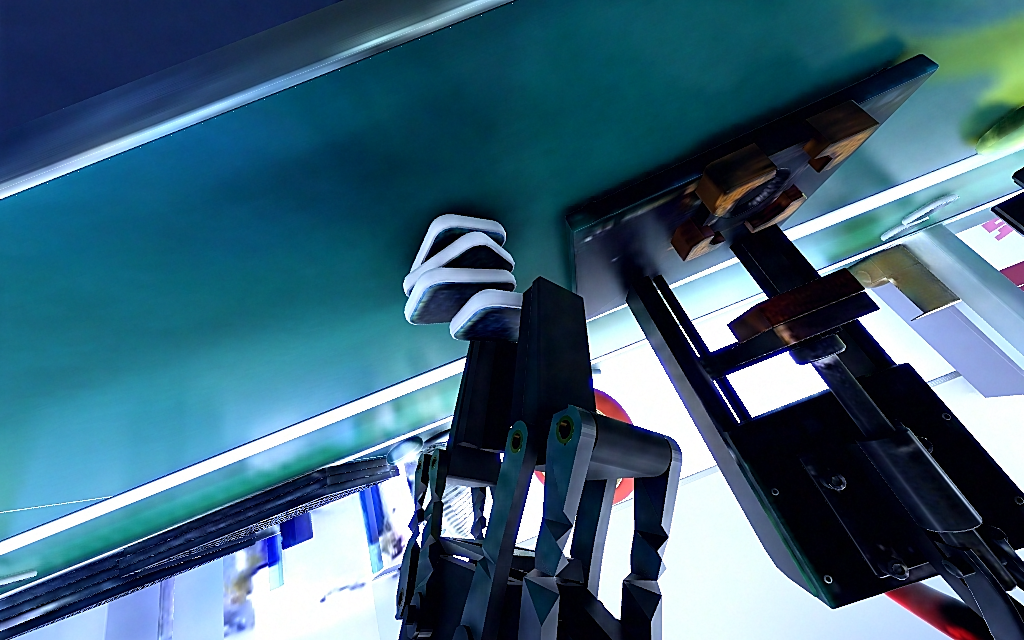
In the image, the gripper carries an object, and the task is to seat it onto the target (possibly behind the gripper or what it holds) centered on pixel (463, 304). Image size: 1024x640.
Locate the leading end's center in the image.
[506, 306]

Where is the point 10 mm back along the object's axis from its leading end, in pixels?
[510, 326]

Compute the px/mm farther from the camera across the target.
1.0

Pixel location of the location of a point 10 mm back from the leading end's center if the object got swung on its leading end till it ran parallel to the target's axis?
[513, 325]

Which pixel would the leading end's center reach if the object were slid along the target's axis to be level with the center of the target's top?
[500, 291]

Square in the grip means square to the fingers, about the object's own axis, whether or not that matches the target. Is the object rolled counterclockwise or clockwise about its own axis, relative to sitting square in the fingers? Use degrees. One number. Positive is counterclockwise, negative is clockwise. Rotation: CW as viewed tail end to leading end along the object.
0

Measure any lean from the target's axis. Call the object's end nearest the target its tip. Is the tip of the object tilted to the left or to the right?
The tip is tilted to the right.

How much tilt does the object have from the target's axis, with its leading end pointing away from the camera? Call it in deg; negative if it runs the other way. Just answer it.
1

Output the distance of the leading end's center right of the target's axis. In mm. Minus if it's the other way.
18

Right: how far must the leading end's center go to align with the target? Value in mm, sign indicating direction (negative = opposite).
-18

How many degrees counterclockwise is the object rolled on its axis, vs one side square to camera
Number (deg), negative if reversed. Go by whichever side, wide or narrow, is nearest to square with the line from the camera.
-35

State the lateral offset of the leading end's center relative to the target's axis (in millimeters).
18 mm
